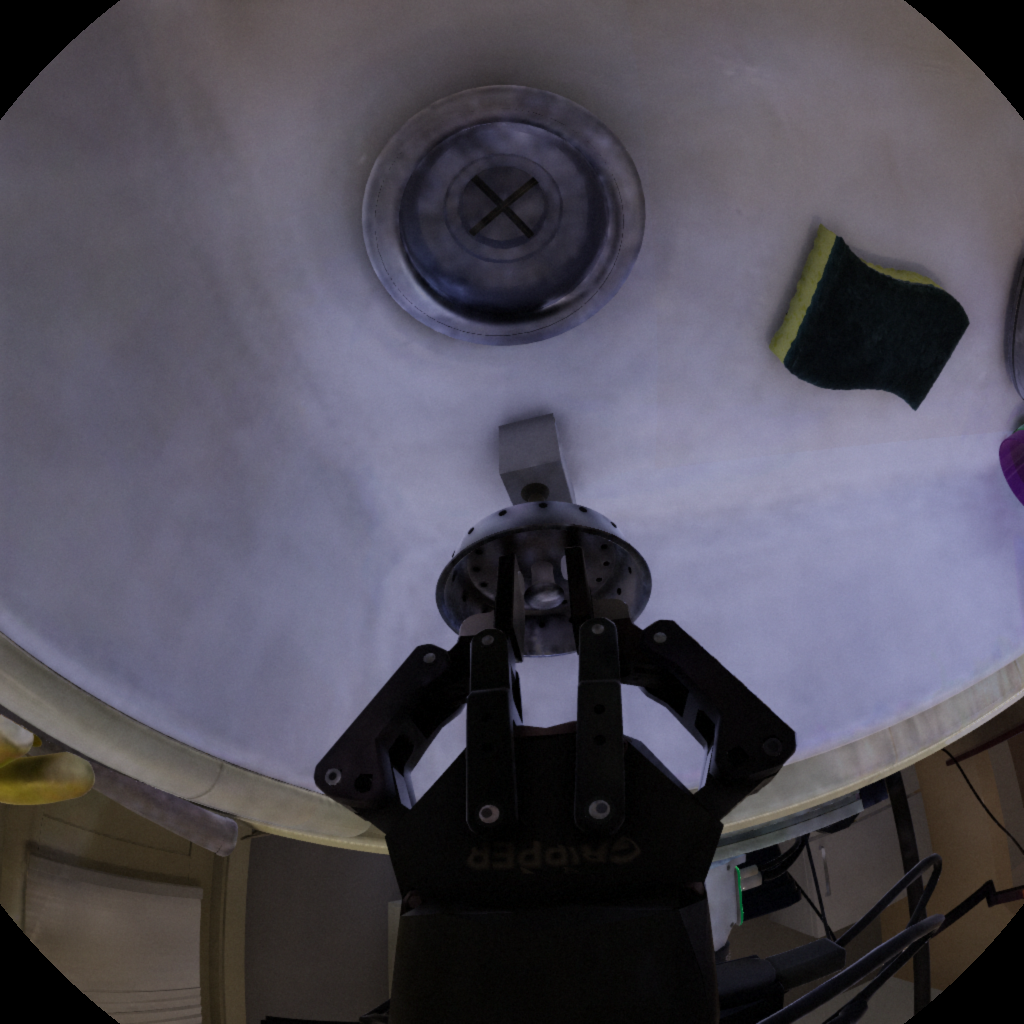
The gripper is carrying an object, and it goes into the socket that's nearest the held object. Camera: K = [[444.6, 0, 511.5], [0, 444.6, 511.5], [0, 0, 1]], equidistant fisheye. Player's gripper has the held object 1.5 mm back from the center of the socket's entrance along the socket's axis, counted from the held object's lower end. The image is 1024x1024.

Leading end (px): [536, 498]
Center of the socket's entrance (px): [535, 493]
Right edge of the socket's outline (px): [549, 491]
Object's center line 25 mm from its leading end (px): [539, 535]
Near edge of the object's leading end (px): [535, 492]
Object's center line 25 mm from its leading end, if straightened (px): [539, 539]
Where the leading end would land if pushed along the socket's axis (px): [535, 496]

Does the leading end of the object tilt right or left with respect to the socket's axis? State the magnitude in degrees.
Right, 0.1 degrees

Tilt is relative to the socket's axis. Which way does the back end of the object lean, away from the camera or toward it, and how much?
Toward the camera, 6.2 degrees.

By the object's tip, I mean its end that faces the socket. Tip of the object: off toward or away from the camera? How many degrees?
Away, 6.2°

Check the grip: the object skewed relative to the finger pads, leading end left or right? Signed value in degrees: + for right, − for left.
-1.3

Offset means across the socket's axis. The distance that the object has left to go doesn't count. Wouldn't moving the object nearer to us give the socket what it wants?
Yes

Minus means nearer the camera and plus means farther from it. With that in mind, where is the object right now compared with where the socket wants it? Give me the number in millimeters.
+2 mm
